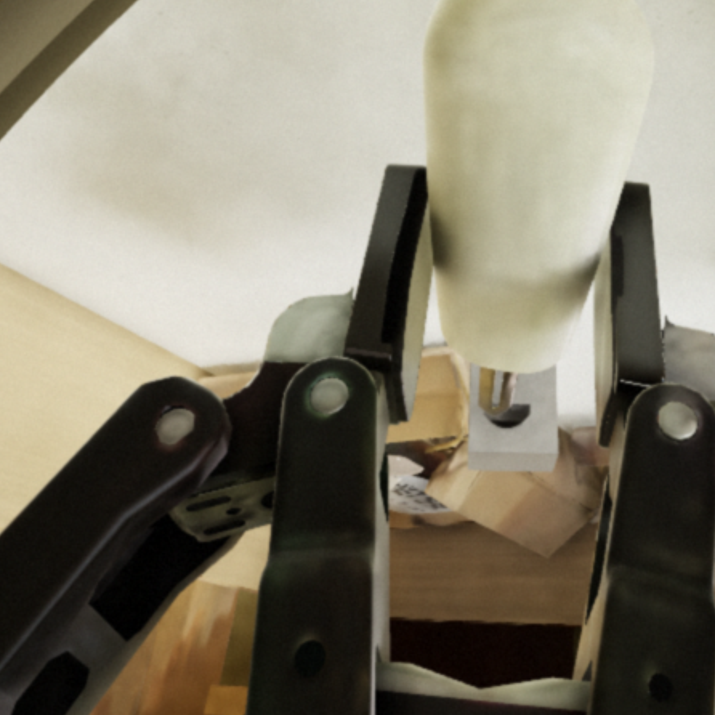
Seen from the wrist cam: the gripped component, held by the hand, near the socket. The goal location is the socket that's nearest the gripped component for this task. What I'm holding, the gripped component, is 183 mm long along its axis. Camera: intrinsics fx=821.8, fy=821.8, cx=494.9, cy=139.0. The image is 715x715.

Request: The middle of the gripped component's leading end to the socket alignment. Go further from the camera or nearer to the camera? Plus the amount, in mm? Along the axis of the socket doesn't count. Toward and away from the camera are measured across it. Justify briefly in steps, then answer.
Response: Leading end at x=494, y=415, socket at x=506, y=415
Gap along the axis ≈ 9.3 mm
Pushed straight in, it lands at x=493, y=423
Its miss has a component of 9.6 px nearer to the camera
Scale that way ≈ 3.31 px/mm
Offset = 9.6 / 3.31 = 2.9 mm
Answer: further, 2.9 mm
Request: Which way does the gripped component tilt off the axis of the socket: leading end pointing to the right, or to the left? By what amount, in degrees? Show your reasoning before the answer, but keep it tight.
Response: Leading end at x=494, y=415
50 mm back along its center line: x=501, y=360
If it were straight, that would be at x=499, y=356
The difference has a component of 2.3 px to the right
At about 4.07 px/mm, that's 2.3 / 4.07 = 0.6 mm
Its back end leans asin(0.6 / 50) = 1° that way, so its leading end points to the left
Answer: left, 1°
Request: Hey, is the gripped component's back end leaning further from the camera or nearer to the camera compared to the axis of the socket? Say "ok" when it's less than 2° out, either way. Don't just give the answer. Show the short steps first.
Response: Leading end at x=494, y=415
50 mm back along its center line: x=501, y=360
If it were straight, that would be at x=499, y=356
The difference has a component of 4.4 px nearer to the camera
At about 3.96 px/mm, that's 4.4 / 3.96 = 1.1 mm
Its back end leans asin(1.1 / 50) = 1° that way, so its leading end points further from the camera
Answer: ok
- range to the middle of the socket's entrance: 26.7 cm
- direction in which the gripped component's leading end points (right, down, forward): [-0.04, 0.55, 0.84]
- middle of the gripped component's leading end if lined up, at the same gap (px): x=508, y=406
